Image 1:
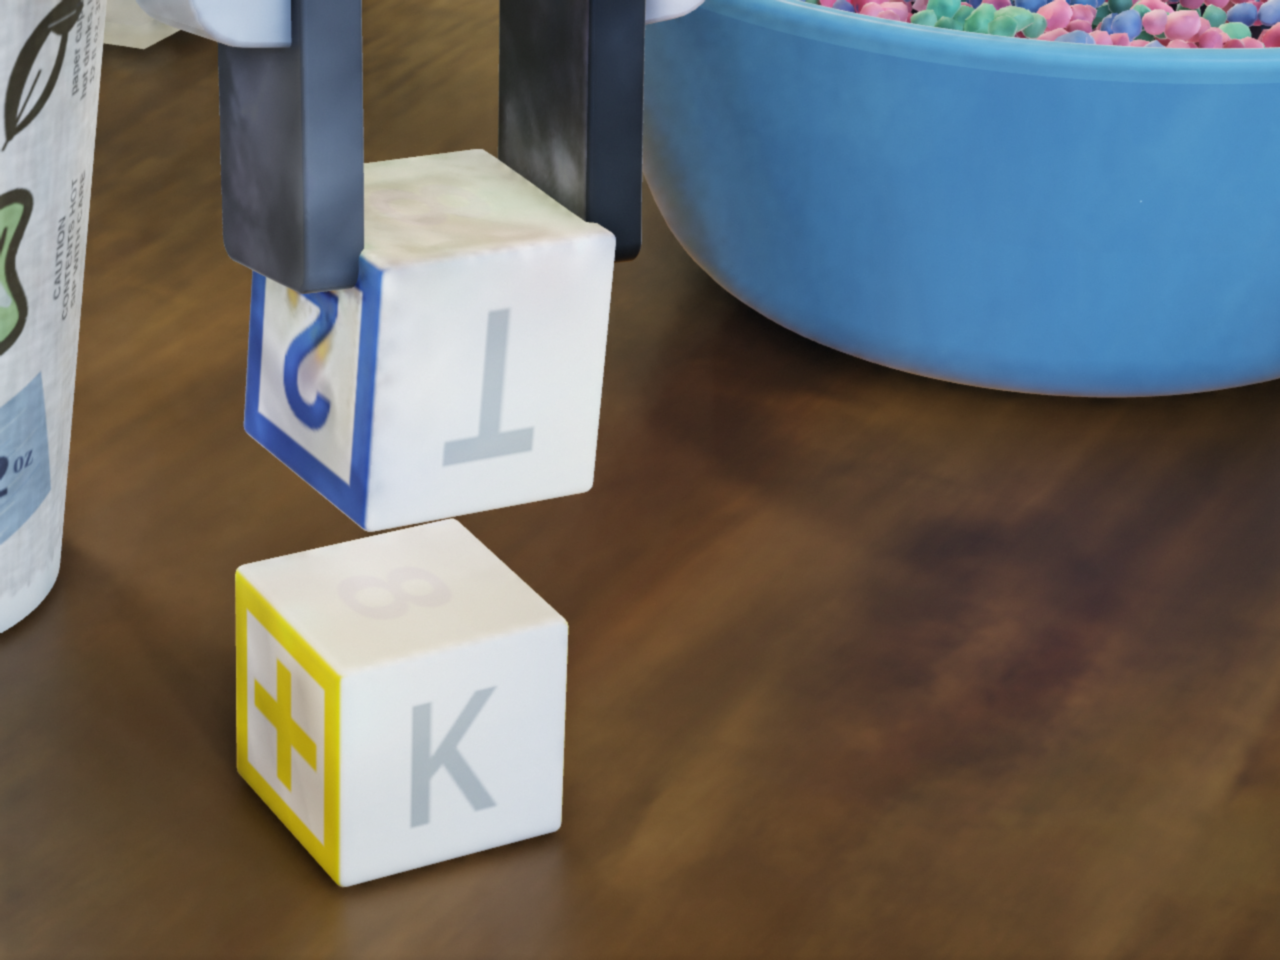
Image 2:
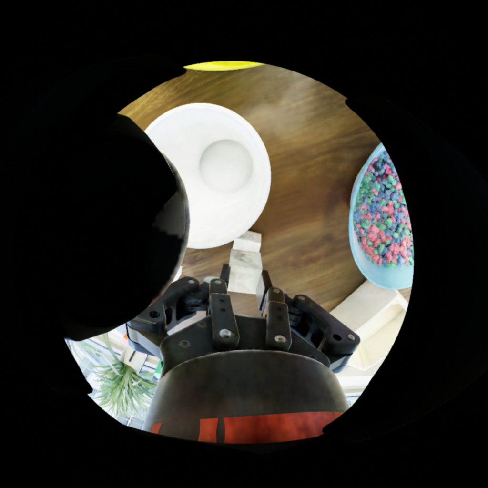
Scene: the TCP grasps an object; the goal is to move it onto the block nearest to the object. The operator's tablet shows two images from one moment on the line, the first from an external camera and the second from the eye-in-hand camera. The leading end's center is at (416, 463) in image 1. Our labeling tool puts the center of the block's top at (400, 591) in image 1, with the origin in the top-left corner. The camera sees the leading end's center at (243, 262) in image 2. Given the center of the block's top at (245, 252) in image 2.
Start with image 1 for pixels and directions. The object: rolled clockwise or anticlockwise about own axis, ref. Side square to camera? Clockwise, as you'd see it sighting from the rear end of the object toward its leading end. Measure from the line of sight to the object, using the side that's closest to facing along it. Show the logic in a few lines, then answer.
Across its leading end, its midline runs from (300, 483) to (529, 443)
Square to the camera, that would run from (284, 453) to (548, 473)
So it's rolled about 32° anticlockwise
=> Anticlockwise
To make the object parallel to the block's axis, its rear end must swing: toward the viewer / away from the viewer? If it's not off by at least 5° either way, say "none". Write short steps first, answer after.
Leading end at (416, 463)
30 mm back along its center line: (434, 215)
If it were straight, that would be at (419, 219)
The difference has a component of 4.9 px away from the viewer
At about 3.59 px/mm, that's 4.9 / 3.59 = 1.4 mm
Its rear end leans asin(1.4 / 30) = 3° that way, so its leading end points toward the viewer
=> none
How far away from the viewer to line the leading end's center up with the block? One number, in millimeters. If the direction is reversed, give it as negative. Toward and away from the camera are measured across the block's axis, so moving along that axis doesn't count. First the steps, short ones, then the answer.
Image 1: leading end at (416, 463), block at (400, 591)
Image 2: leading end at (243, 262), block at (245, 252)
Let g be the gap along the axis, d the offset away from image 1's camera, and s the offset to the right in image 1
s ≈ 1.7 mm
In image 1 it looks 14.5 mm out along the axis: 0.88 g + 0.48 d = 14.5
In image 2 it looks 10.7 mm out along the axis: 0.48 g - 0.77 d + 0.43 s = 10.7
Solving: g = 17.6 mm, d = -2.0 mm
=> 2.0
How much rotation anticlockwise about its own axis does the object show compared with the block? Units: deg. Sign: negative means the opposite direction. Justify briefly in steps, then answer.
Across its leading end, its midline runs from (300, 483) to (529, 443)
Matched to the block, that would run from (296, 480) to (532, 446)
So it's rolled about 3° anticlockwise
=> 3
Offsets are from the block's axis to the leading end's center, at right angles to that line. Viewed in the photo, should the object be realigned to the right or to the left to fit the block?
Left
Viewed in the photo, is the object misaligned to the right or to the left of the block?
Right
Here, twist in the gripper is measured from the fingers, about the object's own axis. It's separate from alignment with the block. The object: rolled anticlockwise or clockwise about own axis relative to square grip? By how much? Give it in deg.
3° anticlockwise
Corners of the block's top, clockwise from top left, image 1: (230, 563), (456, 512), (573, 620), (340, 676)
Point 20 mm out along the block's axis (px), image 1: (402, 436)
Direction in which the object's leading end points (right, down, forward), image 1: [-0.09, 0.91, 0.41]
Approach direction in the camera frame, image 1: [-0.04, 0.89, 0.45]
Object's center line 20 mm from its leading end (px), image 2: (243, 273)
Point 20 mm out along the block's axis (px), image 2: (243, 261)
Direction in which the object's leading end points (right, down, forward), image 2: [0.02, -0.43, 0.90]
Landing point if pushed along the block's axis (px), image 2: (245, 254)
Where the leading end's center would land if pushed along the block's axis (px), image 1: (414, 600)
